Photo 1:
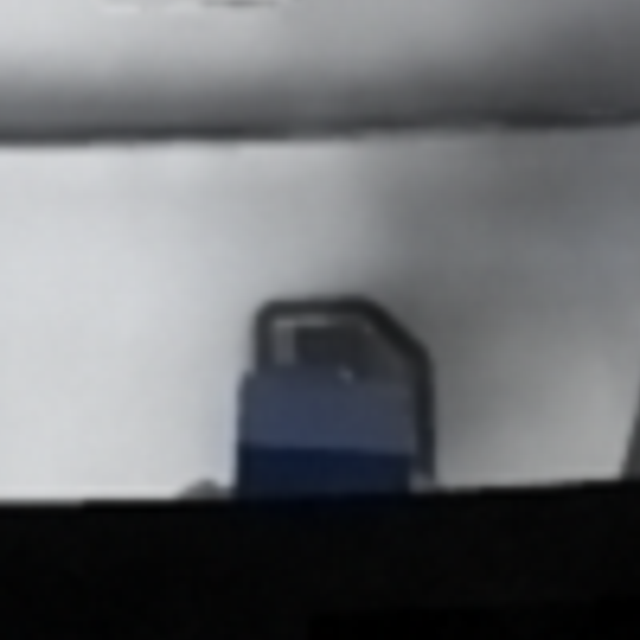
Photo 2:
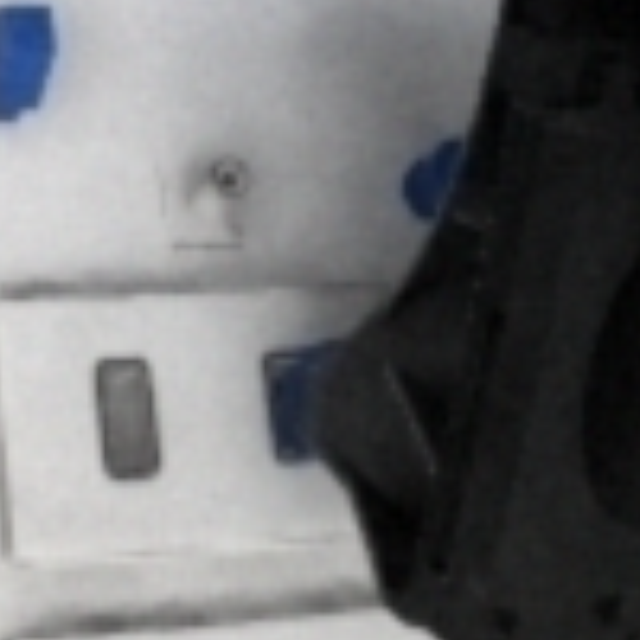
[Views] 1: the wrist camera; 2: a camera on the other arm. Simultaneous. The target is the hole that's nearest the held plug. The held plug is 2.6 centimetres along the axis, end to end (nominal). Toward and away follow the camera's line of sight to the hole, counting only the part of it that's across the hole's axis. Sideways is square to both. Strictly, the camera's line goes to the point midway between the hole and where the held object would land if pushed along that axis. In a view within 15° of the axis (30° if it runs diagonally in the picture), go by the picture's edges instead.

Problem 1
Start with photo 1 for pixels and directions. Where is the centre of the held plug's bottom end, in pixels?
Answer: (311, 460)
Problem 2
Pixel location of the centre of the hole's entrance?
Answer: (340, 436)
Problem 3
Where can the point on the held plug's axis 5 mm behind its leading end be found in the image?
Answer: (312, 482)
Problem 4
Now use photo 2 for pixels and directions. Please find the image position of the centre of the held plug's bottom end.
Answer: (295, 411)
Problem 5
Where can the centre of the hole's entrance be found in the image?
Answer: (299, 406)
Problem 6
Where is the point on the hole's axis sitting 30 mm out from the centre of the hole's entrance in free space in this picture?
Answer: (366, 361)
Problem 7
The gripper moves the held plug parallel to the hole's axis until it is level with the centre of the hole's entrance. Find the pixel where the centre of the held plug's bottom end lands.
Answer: (290, 414)
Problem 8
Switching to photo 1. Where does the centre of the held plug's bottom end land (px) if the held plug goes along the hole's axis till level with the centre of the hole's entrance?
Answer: (314, 454)
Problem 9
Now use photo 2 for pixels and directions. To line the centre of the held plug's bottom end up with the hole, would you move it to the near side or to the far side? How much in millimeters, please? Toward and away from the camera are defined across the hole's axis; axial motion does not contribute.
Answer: far side, 3 mm
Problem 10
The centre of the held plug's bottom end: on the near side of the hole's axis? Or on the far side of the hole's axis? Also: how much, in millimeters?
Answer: near side, 3 mm
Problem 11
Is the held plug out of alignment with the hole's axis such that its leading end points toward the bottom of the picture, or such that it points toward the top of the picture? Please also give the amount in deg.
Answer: Unclear from this view: probably between 32 deg up and 4 deg down. A closer look or another angle would help.
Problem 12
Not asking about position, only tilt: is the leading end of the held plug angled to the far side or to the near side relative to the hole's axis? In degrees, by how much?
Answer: Unclear from this view: somewhere between 33 deg to the near side and 3 deg to the far side. A closer look or another angle would help.
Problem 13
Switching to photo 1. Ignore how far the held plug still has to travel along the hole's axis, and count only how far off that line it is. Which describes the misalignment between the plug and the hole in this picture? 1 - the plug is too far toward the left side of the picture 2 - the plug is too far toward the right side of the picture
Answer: 1
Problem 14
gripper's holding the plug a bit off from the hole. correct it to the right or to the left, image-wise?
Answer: to the right
